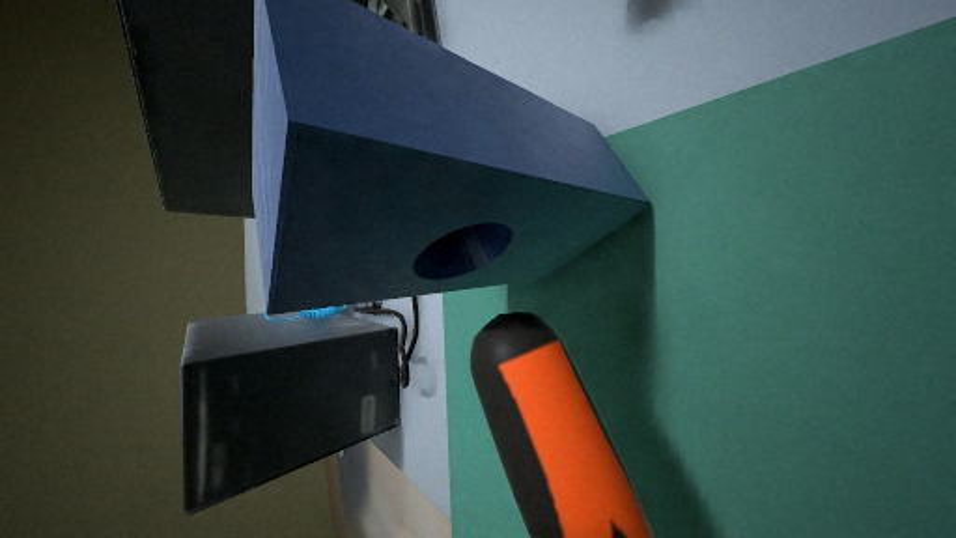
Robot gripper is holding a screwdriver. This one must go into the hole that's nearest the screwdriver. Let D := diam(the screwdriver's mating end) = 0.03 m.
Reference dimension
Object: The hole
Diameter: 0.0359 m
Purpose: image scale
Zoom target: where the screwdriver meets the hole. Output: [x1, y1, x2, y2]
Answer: [290, 108, 720, 538]
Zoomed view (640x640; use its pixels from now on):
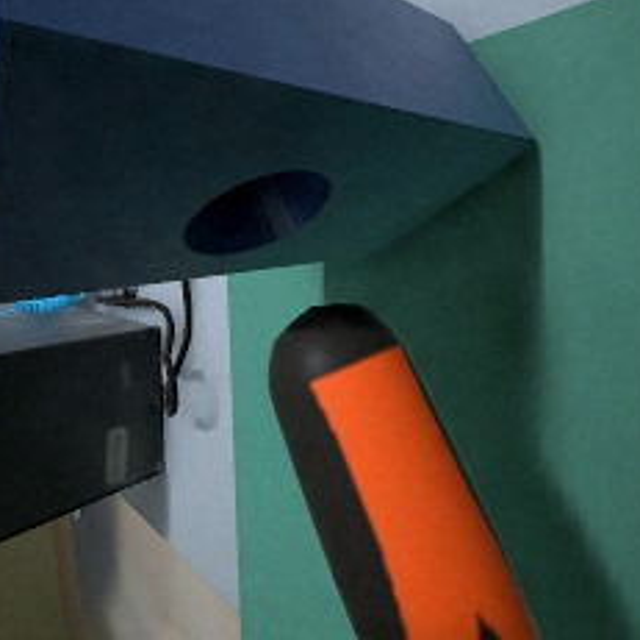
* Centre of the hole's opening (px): [259, 217]
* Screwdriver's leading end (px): [310, 306]
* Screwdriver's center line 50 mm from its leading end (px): [420, 566]
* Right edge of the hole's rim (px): [331, 187]
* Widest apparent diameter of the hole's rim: 157 px
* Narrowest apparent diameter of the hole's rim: 66 px
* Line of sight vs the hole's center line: 65.8°
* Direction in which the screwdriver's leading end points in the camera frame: [-0.37, -0.88, 0.30]
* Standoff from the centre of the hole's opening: 23.5 mm
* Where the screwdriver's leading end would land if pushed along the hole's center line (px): [271, 213]

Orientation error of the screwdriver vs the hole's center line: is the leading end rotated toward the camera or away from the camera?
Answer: Toward
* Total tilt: 3.0°
